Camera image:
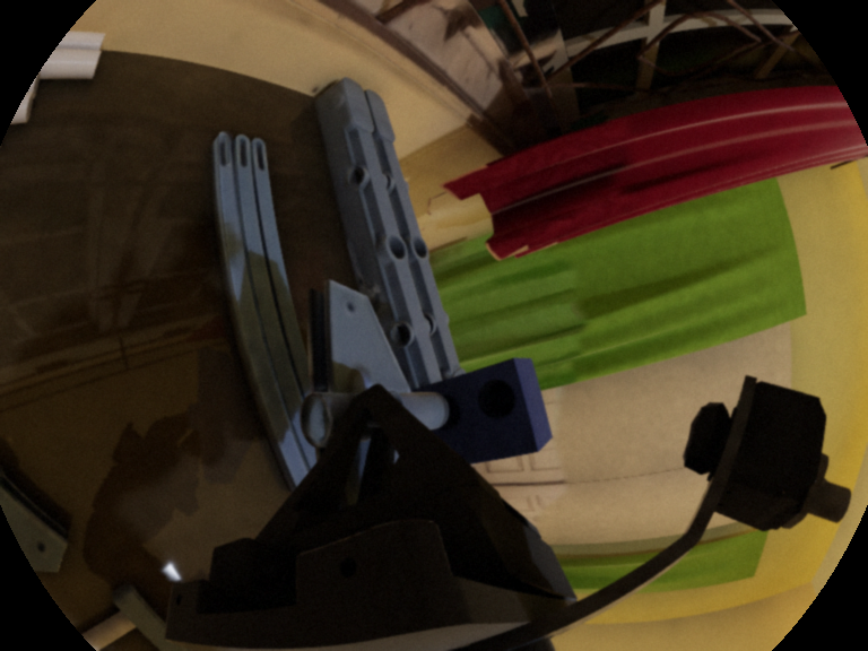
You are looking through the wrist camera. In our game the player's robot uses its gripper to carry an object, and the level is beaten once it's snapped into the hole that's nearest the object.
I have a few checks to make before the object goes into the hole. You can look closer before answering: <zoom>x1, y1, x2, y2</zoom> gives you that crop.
<zoom>390, 350, 510, 470</zoom>
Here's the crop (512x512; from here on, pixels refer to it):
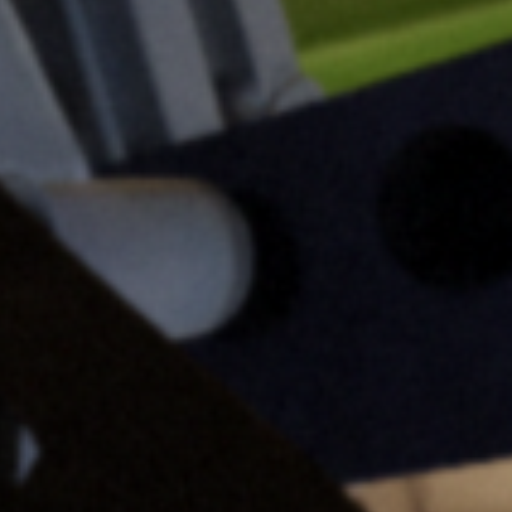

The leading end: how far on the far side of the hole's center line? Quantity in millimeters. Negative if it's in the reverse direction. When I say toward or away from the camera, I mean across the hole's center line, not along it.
-2.9

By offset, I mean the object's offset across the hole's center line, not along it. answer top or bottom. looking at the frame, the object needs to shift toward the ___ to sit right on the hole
bottom
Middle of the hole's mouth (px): (230, 266)
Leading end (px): (185, 256)
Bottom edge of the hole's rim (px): (248, 341)
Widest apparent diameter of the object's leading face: 158 px
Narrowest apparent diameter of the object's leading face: 134 px
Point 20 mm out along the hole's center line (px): (158, 283)
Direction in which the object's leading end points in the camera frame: [0.54, 0.15, 0.83]
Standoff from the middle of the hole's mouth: 16.2 mm
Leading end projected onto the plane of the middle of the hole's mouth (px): (241, 244)
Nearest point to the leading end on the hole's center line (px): (173, 279)
